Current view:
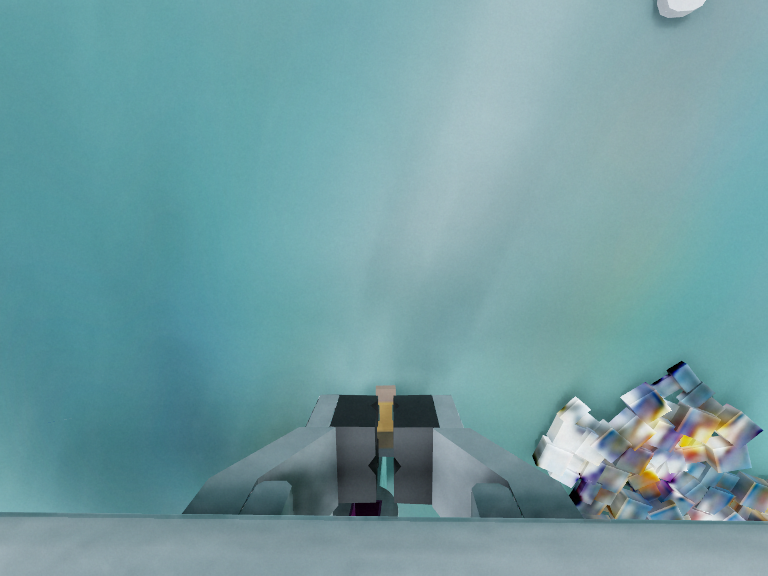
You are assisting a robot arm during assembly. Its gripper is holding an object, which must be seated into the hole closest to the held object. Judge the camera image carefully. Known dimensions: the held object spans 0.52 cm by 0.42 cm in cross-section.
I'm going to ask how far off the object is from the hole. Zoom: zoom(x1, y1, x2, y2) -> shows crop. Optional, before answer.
zoom(280, 366, 490, 576)
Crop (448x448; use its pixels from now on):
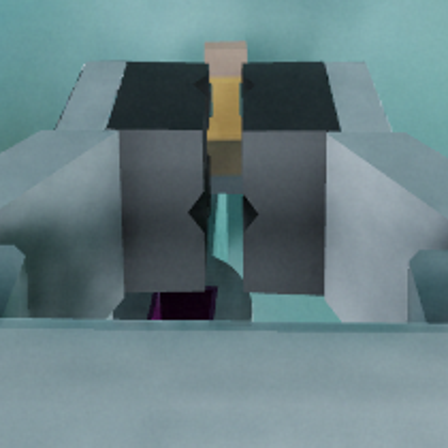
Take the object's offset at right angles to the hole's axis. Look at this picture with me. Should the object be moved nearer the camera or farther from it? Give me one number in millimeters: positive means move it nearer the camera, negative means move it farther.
+6 mm
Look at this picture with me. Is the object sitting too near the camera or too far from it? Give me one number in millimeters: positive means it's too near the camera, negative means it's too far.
-6 mm
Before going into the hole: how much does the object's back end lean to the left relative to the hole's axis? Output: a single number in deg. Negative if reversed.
0
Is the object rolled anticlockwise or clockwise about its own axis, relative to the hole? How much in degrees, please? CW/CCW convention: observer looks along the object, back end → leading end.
anticlockwise, 6°
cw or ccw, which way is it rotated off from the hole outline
ccw
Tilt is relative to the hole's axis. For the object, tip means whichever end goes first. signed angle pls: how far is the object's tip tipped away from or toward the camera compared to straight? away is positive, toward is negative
-5°
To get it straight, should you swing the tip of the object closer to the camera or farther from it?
farther
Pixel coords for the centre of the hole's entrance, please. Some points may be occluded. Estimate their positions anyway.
[182, 307]
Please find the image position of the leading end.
[227, 181]
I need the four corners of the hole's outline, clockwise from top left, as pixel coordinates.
[159, 285], [212, 289], [207, 331], [150, 327]
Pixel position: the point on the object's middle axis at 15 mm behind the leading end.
[225, 65]
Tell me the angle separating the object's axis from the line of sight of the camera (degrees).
54°
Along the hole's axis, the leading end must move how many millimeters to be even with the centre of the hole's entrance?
11 mm
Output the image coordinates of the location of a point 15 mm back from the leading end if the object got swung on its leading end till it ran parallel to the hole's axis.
[225, 71]
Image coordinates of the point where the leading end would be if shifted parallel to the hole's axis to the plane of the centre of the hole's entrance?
[228, 259]
